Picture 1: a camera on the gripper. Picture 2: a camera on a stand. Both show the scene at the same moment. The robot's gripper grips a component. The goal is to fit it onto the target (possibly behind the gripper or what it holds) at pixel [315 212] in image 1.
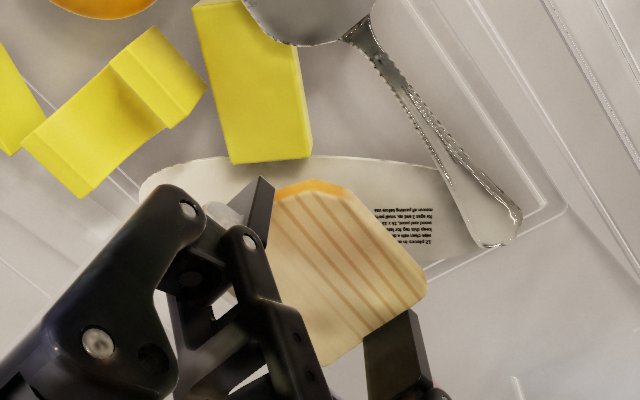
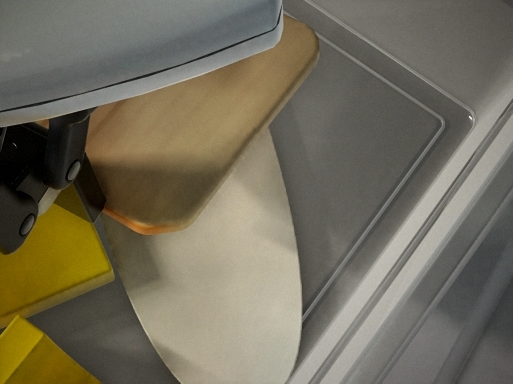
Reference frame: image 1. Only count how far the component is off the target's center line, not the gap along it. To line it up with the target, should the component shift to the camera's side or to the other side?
the other side

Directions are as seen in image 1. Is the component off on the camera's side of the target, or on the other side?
the camera's side

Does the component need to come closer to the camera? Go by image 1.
No.

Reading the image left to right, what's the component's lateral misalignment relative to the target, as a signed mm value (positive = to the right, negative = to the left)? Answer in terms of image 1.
+3.9 mm

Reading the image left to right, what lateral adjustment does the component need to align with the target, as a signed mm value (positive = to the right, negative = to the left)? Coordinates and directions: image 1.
-3.9 mm
